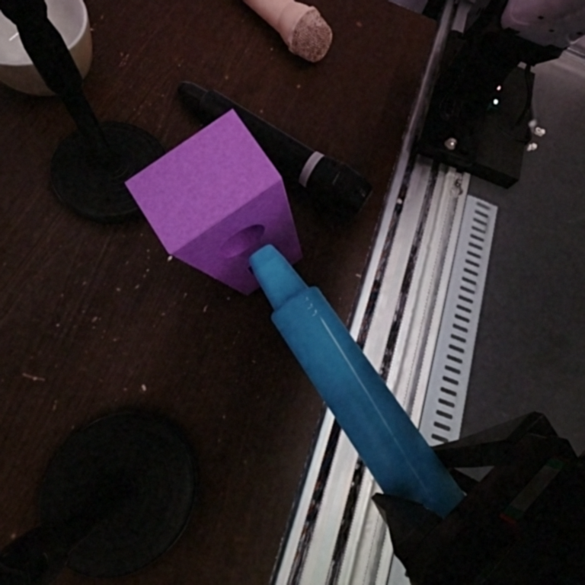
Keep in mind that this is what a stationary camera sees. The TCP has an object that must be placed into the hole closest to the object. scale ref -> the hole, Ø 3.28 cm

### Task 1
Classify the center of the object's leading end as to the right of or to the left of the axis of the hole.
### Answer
Right
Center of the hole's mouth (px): (242, 241)
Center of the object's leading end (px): (260, 252)
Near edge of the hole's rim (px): (235, 233)
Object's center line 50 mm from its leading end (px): (307, 323)
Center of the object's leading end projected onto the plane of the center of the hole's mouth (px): (248, 235)
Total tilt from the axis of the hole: 1°
